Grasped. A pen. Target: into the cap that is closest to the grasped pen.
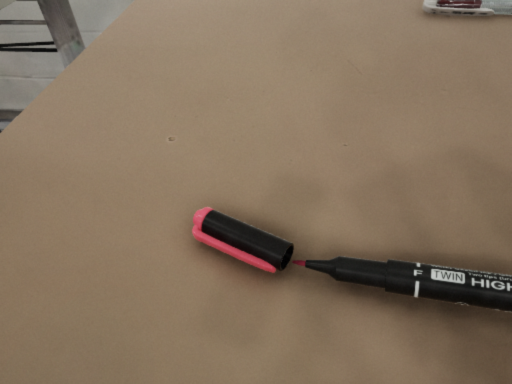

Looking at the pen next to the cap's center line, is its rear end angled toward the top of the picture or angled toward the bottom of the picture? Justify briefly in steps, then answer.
Leading end at (292, 261)
50 mm back along its center line: (452, 284)
If it were straight, that would be at (442, 330)
The difference has a component of 45.5 px toward the top of the picture
At about 3.37 px/mm, that's 45.5 / 3.37 = 13.5 mm
Its rear end leans asin(13.5 / 50) = 16° that way, so its leading end points toward the bottom of the picture
Answer: Up

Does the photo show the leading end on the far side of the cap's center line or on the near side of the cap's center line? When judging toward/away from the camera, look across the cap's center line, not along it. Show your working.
Leading end at (292, 261), cap at (287, 257)
Gap along the axis ≈ 1.7 mm
Pushed straight in, it lands at (287, 259)
Its miss has a component of 1.6 px to the far side
Scale that way ≈ 0.81 px/mm
Offset = 1.6 / 0.81 = 2.0 mm
Answer: Far side

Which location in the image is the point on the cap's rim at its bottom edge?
(281, 269)

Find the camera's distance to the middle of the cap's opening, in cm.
13.7 cm

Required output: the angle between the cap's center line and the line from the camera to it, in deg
74

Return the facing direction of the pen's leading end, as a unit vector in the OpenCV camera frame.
[-0.93, -0.08, 0.36]

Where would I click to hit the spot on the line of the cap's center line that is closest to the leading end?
(291, 259)

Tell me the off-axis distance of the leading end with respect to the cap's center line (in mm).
2.1
